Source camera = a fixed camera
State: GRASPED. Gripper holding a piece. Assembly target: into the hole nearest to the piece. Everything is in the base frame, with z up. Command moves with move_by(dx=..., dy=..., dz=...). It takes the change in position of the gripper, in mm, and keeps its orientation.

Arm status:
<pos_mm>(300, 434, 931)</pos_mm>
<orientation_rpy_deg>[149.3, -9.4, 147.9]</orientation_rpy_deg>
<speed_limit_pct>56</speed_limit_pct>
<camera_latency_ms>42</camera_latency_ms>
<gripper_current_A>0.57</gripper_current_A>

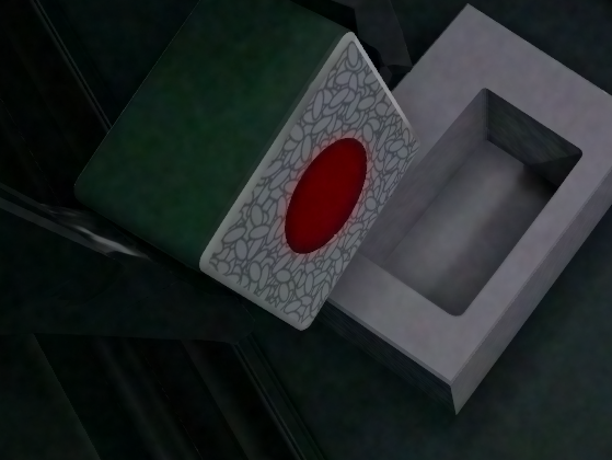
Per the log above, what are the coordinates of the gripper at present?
(300, 434, 931)
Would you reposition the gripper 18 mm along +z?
move_by(dx=0, dy=0, dz=18)
